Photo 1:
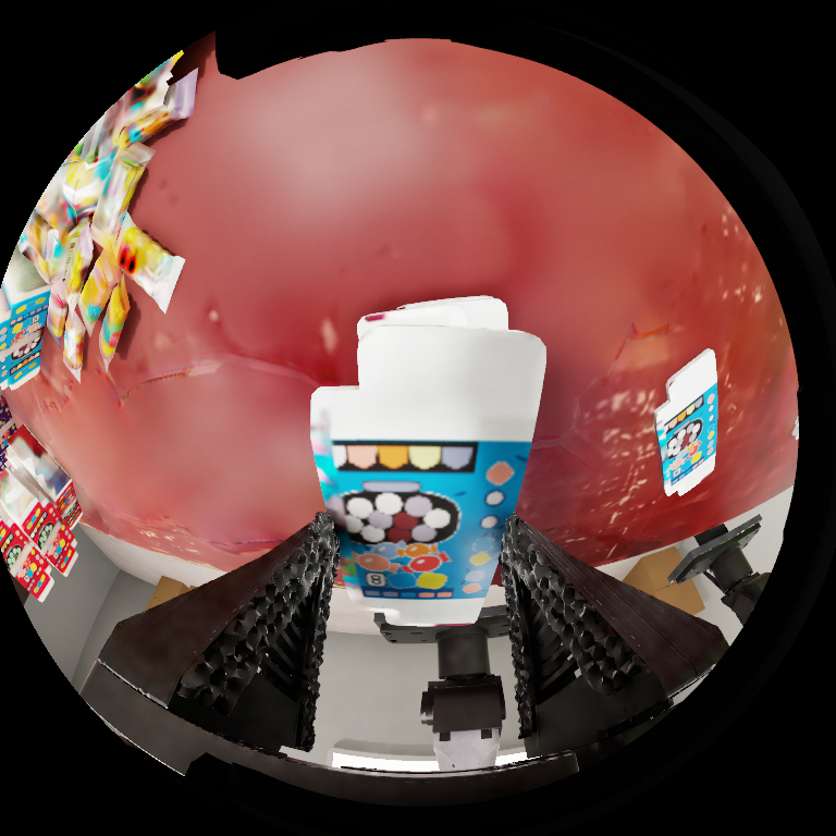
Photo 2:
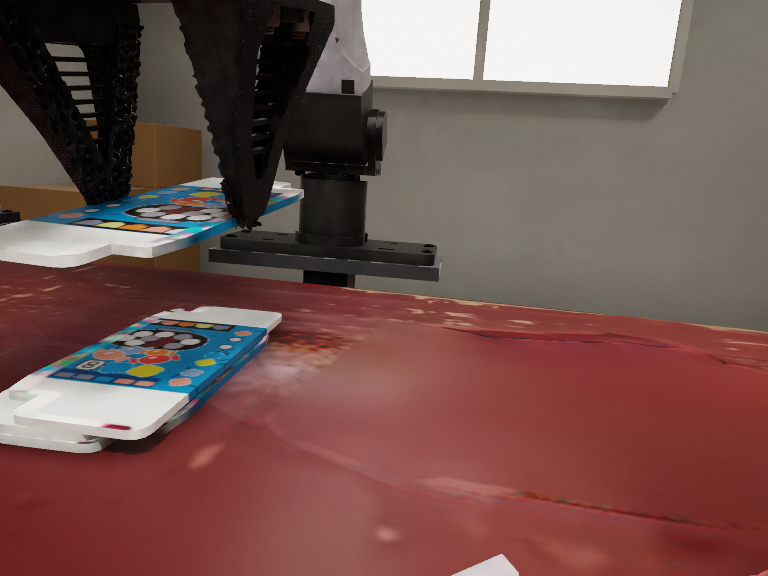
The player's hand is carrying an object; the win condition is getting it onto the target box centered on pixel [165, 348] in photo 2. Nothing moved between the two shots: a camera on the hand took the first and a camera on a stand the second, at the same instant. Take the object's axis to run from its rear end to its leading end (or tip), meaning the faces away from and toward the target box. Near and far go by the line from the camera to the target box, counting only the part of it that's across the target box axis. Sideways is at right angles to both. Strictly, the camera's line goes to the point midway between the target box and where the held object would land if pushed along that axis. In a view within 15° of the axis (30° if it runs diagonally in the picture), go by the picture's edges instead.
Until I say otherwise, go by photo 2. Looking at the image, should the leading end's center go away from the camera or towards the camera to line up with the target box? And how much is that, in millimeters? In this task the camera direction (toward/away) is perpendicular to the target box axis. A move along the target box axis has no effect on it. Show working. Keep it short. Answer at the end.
Photo 2: leading end at (181, 213), target box at (165, 348)
Photo 1: leading end at (418, 534), target box at (445, 445)
Let g be the gap along the axis, d the offset away from photo 2's camera, and s the offset to the right in photo 2
s ≈ 6.7 mm
In photo 2 it looks 50.1 mm out along the axis: 0.95 g + 0.32 d = 50.1
In photo 1 it looks -11.6 mm across the axis (right is positive): 0.48 d - 0.88 s = -11.6
Solving: g = 56.7 mm, d = -11.9 mm
So: Away, 11.9 mm
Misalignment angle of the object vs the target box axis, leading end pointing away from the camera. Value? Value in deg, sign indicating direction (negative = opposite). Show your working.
If it were straight, the object would be seen about 84° from end-on
It's seen about 78° from end-on
Its rear end leans 84 - 78 = 6° towards the camera, so its leading end points away from the camera
So: 6
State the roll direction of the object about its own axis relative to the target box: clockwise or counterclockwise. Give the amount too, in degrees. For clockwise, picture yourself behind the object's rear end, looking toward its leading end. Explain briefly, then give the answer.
Across its leading end, its midline runs from (115, 207) to (252, 220)
Matched to the target box, that would run from (107, 209) to (257, 218)
So it's rolled about 9° clockwise
So: Clockwise, 9 deg
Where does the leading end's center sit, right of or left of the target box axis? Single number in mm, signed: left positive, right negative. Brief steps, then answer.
Leading end at (181, 213), target box at (165, 348)
Gap along the axis ≈ 57.0 mm
Pushed straight on, it lands at (183, 356)
Its miss has a component of 17.7 px right
Scale that way ≈ 2.63 px/mm
Offset = 17.7 / 2.63 = 6.7 mm
So: -6.7
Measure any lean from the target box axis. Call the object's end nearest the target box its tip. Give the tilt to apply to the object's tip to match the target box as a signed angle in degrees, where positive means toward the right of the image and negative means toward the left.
-4°
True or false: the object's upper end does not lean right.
true
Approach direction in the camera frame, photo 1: [0.01, -0.54, 0.84]
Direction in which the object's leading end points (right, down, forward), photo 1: [0.01, -0.43, 0.90]
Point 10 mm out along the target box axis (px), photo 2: (165, 324)
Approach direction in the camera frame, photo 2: [-0.06, 0.97, 0.22]
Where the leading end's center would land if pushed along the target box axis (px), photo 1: (420, 436)
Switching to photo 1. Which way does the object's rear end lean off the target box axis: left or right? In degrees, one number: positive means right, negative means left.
1
